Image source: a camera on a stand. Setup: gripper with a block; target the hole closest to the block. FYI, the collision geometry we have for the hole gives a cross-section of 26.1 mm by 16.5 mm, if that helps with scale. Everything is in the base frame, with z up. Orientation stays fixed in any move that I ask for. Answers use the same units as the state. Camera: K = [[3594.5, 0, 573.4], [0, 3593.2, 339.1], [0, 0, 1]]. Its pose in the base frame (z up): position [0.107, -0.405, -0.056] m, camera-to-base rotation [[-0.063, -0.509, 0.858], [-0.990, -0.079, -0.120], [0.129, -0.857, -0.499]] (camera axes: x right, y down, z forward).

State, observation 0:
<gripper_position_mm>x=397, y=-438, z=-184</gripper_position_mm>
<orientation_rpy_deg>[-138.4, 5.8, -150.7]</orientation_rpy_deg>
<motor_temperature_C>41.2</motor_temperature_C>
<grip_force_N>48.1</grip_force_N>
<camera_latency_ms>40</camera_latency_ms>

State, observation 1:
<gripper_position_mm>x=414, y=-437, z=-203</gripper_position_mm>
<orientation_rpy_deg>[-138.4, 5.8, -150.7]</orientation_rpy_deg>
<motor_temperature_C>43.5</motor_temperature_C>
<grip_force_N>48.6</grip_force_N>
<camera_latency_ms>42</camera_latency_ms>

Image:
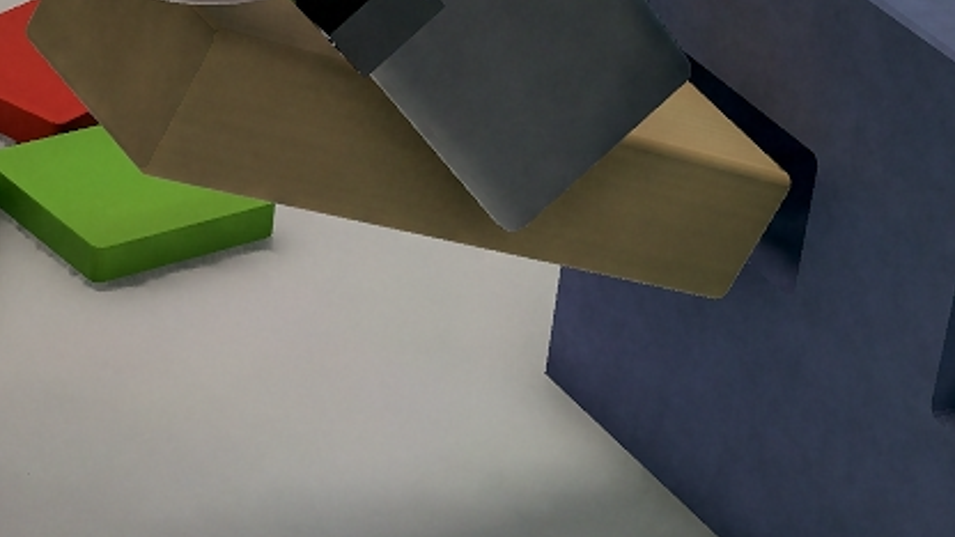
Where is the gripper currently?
x=414, y=-437, z=-203
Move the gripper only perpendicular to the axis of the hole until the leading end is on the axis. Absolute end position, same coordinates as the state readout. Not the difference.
x=414, y=-437, z=-203
